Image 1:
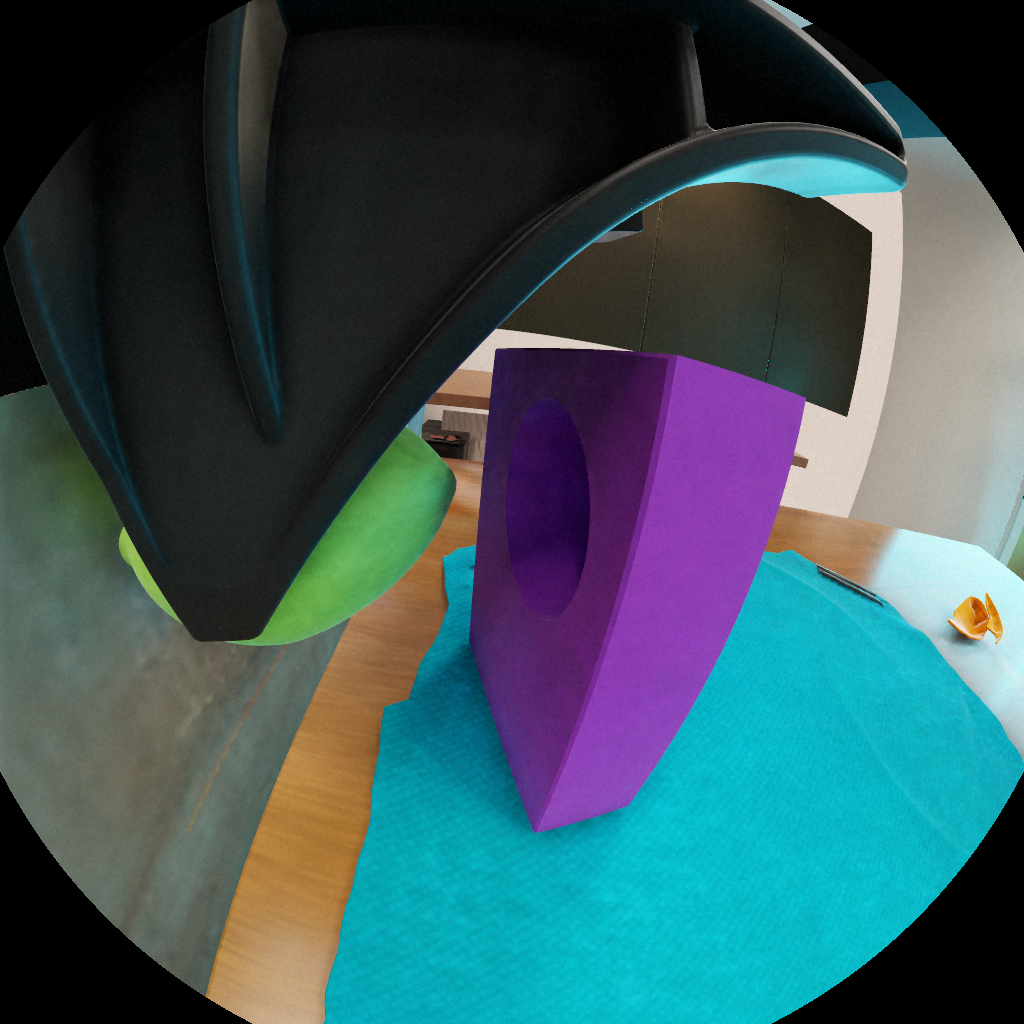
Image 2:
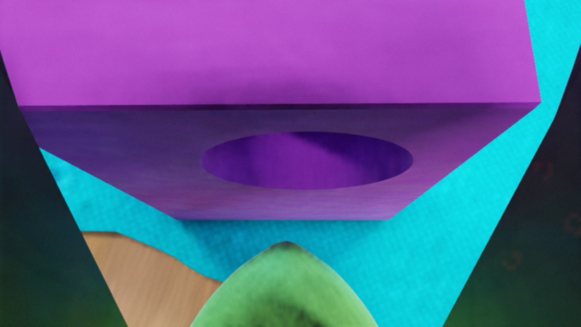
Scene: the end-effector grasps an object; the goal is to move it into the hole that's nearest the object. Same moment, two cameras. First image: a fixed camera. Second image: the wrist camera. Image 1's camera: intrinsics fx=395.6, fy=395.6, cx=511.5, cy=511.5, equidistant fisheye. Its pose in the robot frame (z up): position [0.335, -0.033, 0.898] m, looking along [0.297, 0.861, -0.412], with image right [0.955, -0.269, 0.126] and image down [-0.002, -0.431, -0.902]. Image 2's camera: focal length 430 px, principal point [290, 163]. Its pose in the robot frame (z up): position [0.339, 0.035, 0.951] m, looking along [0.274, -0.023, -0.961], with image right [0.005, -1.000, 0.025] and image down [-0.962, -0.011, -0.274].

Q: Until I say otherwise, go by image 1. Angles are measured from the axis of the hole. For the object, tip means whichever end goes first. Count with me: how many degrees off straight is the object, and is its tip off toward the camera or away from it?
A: 4 degrees, toward the camera.
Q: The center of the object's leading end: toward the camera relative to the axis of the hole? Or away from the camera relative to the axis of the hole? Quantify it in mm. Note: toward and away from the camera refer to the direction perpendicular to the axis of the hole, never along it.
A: Away, 2.1 mm
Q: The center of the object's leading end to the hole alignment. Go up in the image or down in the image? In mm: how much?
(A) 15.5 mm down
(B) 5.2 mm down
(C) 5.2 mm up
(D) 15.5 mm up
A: B
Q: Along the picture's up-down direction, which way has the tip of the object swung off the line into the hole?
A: Upward
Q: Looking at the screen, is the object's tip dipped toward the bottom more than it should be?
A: No
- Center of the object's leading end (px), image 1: [456, 480]
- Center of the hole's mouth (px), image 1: [537, 509]
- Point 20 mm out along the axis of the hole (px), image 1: [430, 509]
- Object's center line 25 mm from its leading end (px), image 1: [324, 504]
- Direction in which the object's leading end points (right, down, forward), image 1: [0.96, -0.18, 0.21]
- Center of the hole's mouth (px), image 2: [305, 167]
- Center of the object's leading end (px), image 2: [285, 240]
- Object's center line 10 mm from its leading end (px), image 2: [285, 296]
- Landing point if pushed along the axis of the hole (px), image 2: [286, 161]
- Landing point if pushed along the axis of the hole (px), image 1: [533, 482]
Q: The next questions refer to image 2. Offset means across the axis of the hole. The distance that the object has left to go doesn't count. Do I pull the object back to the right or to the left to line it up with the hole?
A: right
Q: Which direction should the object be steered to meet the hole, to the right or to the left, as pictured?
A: It should be steered to the right.
